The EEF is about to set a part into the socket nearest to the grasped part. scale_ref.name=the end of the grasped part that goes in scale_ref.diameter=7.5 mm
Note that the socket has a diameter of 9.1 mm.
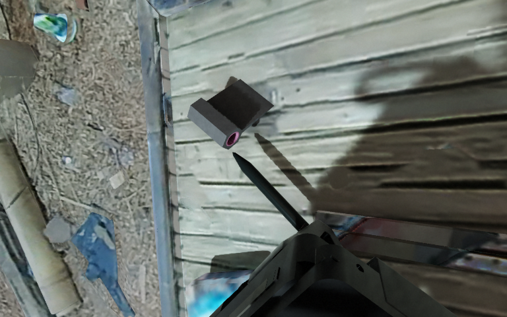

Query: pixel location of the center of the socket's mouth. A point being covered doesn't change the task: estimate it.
[232, 139]
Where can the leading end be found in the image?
[232, 151]
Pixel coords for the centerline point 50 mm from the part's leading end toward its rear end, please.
[286, 209]
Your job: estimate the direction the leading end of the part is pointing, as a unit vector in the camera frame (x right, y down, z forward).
[-0.66, -0.69, 0.31]
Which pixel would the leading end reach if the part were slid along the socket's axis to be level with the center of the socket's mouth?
[230, 150]
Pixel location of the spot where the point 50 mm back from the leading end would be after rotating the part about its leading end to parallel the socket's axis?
[291, 203]
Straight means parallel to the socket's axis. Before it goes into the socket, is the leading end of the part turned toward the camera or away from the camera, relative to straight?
toward
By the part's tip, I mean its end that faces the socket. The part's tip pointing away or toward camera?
toward
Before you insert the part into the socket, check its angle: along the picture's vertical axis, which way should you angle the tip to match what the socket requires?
Down
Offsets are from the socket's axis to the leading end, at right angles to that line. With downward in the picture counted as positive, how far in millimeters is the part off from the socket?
+6.3 mm
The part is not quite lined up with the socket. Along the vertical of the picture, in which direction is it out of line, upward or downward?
Downward
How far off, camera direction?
8.9 mm too far from the camera.
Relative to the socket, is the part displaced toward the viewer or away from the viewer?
Away from the viewer
